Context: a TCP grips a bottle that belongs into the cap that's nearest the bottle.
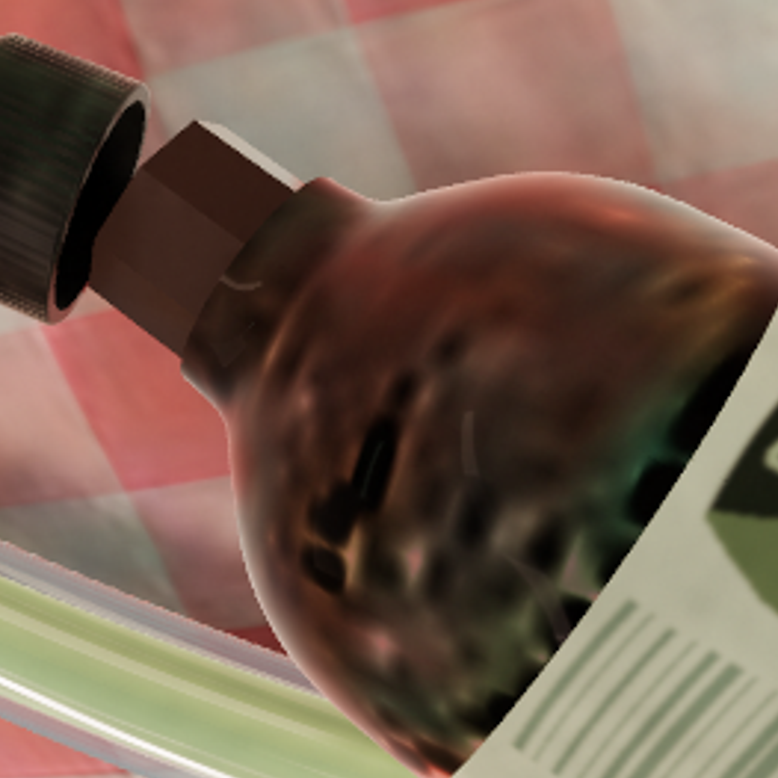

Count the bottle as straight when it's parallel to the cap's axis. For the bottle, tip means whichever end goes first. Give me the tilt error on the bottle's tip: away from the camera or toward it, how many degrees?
Away from the camera, 10°
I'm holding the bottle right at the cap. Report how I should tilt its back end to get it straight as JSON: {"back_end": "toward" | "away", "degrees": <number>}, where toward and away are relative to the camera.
{"back_end": "away", "degrees": 10}
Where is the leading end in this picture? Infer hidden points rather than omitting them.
(155, 205)
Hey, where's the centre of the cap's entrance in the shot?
(100, 206)
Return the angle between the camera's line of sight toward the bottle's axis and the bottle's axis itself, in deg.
71°
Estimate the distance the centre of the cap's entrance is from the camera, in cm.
15.6 cm
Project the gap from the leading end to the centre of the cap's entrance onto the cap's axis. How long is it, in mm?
5.7 mm
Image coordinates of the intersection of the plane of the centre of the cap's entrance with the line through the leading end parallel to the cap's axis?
(108, 186)
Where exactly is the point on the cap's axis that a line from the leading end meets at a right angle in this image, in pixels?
(147, 225)
